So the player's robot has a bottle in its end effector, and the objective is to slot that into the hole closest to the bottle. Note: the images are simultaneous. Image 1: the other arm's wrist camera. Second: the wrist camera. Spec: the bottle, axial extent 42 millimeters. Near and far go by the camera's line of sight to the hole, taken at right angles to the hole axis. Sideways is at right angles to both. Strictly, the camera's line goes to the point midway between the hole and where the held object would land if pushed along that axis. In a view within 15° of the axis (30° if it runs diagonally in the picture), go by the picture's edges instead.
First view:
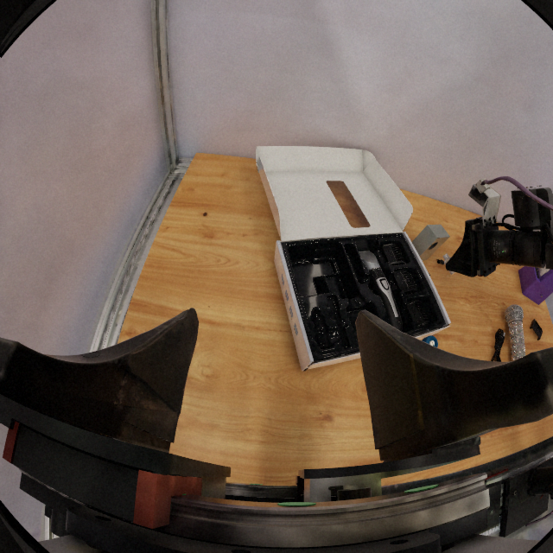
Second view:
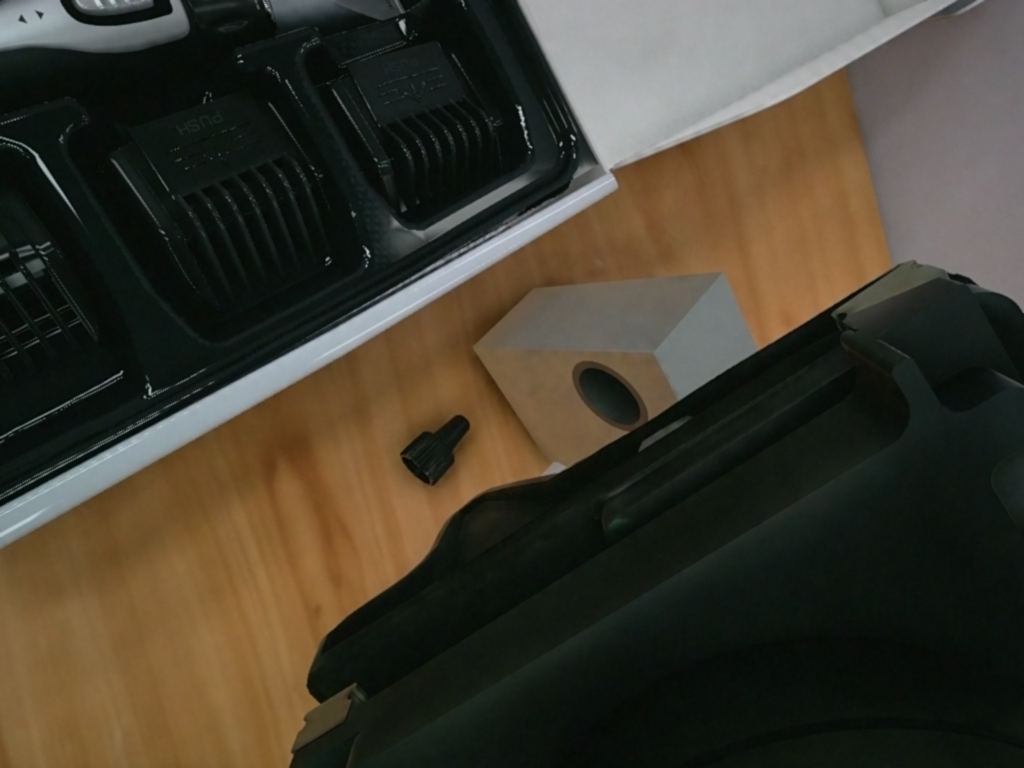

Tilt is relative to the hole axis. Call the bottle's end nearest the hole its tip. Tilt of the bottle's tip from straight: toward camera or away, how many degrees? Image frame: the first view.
Toward, 4°
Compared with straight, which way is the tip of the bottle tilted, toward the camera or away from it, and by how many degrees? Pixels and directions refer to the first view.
Toward the camera, 4°
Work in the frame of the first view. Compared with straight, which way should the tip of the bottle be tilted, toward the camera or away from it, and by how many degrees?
Away from the camera, 4°
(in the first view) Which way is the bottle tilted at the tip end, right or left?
Right
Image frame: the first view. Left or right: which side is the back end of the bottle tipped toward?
Left
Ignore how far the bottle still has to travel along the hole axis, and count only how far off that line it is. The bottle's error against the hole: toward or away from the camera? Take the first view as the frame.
Toward
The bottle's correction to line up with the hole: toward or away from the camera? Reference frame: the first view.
Away
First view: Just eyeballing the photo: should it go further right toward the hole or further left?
It should go further left.
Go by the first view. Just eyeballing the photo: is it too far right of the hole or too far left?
It's too far right.
